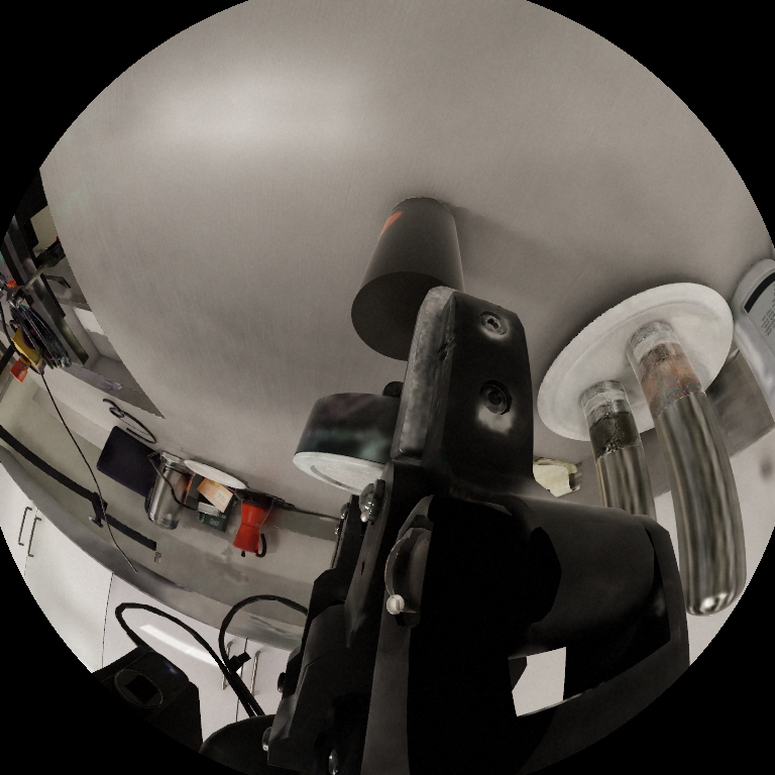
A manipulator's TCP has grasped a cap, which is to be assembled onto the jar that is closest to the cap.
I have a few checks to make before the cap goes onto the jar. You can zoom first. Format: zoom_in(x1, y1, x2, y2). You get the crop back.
zoom_in(200, 140, 530, 470)
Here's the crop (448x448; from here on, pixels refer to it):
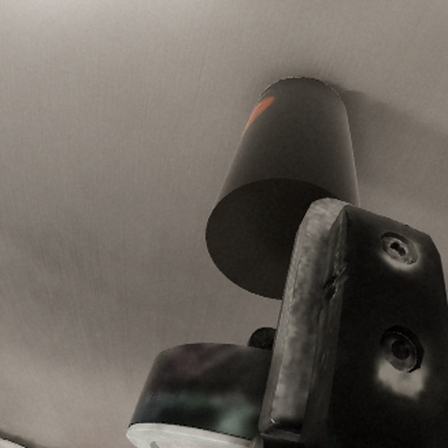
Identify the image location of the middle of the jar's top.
(283, 247)
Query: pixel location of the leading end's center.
(263, 403)
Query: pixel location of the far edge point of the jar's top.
(276, 300)
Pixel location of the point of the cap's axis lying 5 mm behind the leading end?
(256, 430)
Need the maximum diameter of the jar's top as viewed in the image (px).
159 px
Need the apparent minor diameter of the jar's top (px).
120 px
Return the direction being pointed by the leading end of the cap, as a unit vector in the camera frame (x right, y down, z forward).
[0.23, -0.84, 0.48]
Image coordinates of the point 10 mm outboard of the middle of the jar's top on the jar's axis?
(280, 275)
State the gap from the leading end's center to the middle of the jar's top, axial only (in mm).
44.9 mm
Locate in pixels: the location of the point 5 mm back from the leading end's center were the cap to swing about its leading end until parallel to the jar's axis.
(259, 430)
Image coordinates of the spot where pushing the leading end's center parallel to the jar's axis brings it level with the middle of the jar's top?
(286, 237)
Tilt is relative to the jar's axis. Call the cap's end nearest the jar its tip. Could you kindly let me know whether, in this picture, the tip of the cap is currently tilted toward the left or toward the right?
The tip is tilted toward the right.
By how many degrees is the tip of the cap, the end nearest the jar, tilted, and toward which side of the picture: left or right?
5° to the right
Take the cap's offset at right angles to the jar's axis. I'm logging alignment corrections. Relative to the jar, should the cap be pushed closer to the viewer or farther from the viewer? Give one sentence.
It should be pushed farther from the viewer.
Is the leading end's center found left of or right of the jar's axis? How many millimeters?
right, 0.2 mm
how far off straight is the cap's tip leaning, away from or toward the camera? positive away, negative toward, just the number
-6°
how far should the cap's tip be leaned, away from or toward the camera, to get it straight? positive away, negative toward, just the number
+6°
